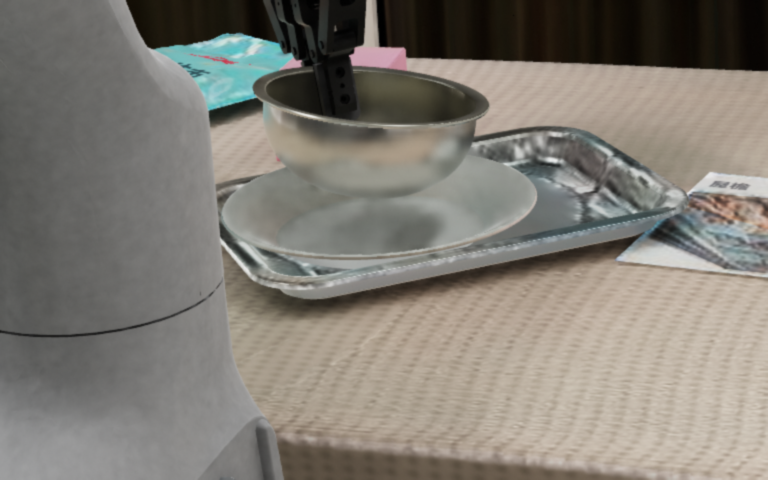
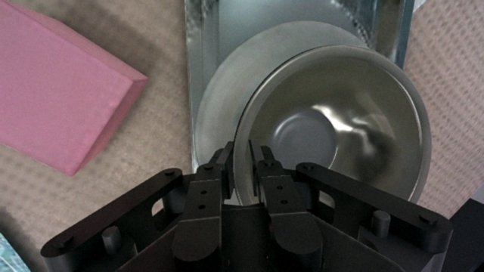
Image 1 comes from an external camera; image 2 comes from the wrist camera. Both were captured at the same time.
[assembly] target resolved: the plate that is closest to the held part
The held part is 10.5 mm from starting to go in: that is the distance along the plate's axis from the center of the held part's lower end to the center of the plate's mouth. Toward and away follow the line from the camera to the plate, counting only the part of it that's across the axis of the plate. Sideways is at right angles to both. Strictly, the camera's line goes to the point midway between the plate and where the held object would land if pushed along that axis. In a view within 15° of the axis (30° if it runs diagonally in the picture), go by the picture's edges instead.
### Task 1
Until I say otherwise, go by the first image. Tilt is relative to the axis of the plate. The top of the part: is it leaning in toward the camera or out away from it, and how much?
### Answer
Out away from the camera, 3 degrees

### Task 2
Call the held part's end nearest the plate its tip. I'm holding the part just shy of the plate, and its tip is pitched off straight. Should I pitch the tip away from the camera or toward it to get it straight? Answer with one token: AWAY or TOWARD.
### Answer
AWAY

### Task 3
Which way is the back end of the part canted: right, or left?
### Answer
It's canted right.

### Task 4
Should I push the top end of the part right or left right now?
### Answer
Left

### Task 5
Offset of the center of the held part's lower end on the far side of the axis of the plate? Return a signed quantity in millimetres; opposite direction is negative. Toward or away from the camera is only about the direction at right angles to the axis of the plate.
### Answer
2.3

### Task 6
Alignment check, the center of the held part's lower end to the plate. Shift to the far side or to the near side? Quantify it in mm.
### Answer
Near side, 2.3 mm
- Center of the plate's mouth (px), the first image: (377, 200)
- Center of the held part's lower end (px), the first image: (364, 182)
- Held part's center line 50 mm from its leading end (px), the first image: (370, 99)
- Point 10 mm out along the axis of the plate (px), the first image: (376, 183)
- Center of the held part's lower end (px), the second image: (302, 146)
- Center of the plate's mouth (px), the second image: (302, 135)
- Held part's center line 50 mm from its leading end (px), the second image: (338, 158)
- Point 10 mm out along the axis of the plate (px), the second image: (307, 138)
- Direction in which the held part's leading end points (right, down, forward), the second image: [-0.20, -0.10, 0.97]
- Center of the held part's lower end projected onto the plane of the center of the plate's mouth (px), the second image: (297, 142)
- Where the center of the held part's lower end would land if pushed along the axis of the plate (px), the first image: (365, 199)

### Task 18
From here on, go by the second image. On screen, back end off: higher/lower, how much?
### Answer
Higher, 8°

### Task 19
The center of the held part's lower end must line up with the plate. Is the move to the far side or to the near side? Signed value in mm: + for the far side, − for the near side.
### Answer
0.5
